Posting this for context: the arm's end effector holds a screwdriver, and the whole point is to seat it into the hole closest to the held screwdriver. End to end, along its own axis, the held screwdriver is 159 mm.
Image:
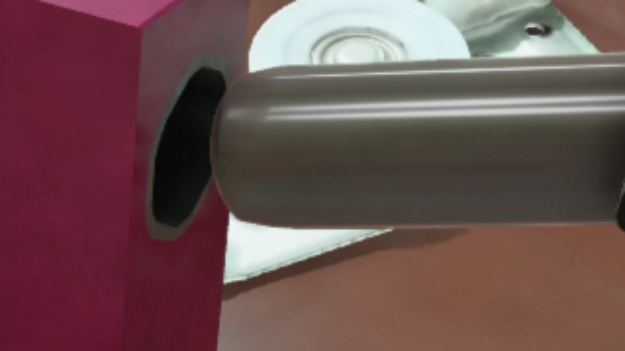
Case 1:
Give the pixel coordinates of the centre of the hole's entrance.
(190, 147)
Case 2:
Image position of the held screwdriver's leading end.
(226, 149)
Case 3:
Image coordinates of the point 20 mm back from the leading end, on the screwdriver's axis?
(379, 145)
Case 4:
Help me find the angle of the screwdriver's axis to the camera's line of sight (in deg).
67
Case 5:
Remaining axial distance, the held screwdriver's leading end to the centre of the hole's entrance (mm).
6.1 mm
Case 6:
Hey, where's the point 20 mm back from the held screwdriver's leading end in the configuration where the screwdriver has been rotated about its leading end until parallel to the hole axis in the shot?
(375, 194)
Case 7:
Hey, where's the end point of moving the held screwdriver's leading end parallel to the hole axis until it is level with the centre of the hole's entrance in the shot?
(183, 137)
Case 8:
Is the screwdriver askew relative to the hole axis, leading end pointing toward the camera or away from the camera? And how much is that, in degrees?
4 degrees away
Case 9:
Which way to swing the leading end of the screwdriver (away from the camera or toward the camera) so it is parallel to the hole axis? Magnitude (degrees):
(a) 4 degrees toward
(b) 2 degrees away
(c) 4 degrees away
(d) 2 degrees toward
a
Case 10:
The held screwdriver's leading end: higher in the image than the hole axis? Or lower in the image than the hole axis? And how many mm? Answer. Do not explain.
0.9 mm higher
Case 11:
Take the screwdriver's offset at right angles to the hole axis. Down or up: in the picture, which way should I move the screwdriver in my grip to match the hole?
down
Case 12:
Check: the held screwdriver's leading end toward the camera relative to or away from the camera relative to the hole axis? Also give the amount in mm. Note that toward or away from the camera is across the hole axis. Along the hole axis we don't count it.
3.7 mm toward
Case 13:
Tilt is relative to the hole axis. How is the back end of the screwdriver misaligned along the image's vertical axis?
Tilted up
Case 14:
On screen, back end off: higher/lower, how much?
Higher, 16°
